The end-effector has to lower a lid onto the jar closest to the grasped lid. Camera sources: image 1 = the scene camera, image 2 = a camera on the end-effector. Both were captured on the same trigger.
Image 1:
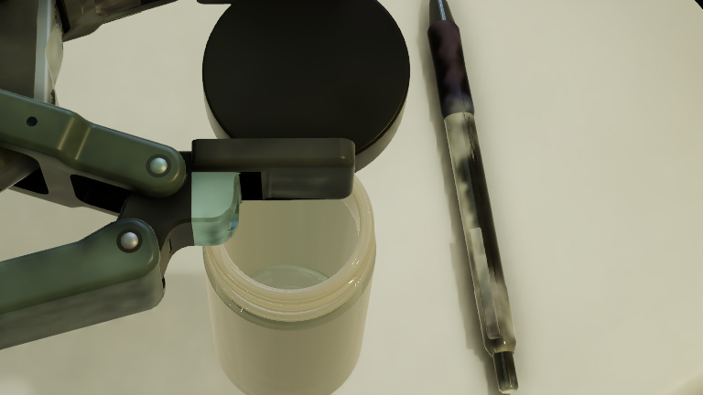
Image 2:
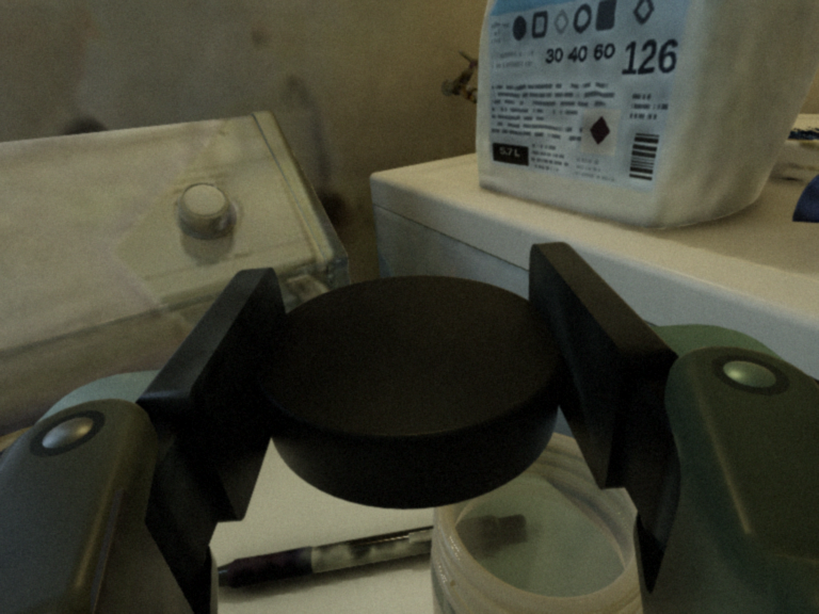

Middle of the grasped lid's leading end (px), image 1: x=305, y=89
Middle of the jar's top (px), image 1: x=289, y=220
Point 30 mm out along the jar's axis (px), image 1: x=290, y=176
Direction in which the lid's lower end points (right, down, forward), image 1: [-0.04, 0.35, 0.93]
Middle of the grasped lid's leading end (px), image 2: x=411, y=393
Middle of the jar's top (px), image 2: x=539, y=501
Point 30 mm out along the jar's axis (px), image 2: x=550, y=385
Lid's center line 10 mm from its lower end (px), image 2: x=407, y=347
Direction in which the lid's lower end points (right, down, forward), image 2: [0.06, 0.88, 0.47]
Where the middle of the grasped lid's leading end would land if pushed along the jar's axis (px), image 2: x=420, y=494
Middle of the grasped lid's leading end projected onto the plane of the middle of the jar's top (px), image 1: x=304, y=134
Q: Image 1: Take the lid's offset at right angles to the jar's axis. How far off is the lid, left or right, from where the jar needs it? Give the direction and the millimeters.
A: 3.2 mm right
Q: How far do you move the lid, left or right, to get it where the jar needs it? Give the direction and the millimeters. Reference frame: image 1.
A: 3.2 mm left
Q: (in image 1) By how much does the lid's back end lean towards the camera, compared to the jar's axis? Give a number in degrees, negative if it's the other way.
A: 1
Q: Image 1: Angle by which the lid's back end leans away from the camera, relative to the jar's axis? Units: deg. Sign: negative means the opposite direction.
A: -1
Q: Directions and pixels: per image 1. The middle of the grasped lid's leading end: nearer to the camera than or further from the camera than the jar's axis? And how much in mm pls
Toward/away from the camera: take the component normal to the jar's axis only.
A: 24.5 mm further
